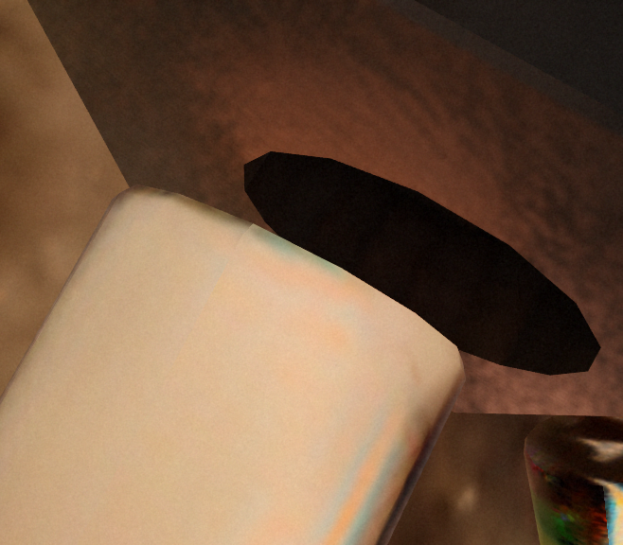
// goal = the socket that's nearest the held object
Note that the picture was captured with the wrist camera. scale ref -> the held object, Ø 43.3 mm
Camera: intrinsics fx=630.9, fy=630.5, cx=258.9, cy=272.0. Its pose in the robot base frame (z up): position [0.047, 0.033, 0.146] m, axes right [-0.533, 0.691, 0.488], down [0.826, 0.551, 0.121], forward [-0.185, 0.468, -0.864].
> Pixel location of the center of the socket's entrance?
(401, 273)
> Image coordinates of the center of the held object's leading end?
(289, 279)
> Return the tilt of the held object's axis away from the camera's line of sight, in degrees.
82 degrees
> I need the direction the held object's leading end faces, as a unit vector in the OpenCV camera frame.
[0.46, -0.88, 0.13]
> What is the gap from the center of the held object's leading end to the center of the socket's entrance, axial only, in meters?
0.0103 m
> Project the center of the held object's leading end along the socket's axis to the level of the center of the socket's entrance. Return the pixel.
(335, 207)
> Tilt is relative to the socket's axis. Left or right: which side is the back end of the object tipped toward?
Right
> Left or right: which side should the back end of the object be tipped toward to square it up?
Left
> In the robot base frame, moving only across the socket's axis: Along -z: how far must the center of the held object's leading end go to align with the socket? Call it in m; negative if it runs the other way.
0.0007
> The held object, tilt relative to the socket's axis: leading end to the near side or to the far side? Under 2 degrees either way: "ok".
near side
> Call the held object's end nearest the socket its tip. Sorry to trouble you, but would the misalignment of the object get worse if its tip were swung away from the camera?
No
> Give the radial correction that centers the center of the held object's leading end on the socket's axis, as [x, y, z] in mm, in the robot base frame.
[0.0, 14.2, -0.7]
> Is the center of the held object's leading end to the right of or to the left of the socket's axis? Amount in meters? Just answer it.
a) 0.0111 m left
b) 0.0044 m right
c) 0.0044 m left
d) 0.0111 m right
a
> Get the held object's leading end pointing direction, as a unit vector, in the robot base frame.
[-0.99, -0.11, 0.01]
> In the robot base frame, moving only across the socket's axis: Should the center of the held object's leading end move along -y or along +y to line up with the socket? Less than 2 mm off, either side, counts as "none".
+y
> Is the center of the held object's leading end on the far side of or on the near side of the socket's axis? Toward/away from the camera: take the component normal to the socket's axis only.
near side
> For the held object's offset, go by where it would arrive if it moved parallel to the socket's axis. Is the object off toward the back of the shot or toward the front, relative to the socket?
Toward the front
